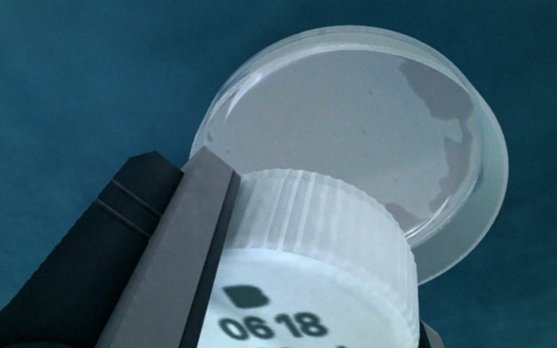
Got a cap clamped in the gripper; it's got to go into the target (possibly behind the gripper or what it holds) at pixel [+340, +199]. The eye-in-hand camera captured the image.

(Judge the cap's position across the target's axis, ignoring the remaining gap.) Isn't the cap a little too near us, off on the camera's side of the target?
No
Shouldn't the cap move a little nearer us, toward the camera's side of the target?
Yes
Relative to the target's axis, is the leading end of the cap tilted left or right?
Right
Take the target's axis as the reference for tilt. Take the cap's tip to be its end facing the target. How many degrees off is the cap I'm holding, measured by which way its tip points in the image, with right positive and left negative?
8°
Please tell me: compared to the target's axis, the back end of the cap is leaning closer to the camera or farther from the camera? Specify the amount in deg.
Farther, 4 deg
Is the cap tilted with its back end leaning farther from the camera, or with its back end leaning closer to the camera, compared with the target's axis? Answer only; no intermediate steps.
Farther
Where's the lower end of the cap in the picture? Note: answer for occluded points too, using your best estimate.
[297, 251]
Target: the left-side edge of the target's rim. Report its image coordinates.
[193, 200]
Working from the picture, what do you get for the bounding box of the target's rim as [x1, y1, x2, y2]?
[192, 49, 502, 298]
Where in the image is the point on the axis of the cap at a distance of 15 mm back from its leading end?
[281, 323]
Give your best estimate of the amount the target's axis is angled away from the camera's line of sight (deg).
38 deg
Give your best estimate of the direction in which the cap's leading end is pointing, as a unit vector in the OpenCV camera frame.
[0.22, -0.62, 0.75]
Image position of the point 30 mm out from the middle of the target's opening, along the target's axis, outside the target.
[351, 336]
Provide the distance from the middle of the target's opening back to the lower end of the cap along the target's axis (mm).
9 mm
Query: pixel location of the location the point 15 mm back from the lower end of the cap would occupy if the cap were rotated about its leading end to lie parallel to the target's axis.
[294, 320]
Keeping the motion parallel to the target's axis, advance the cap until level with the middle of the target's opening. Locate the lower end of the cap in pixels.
[299, 218]
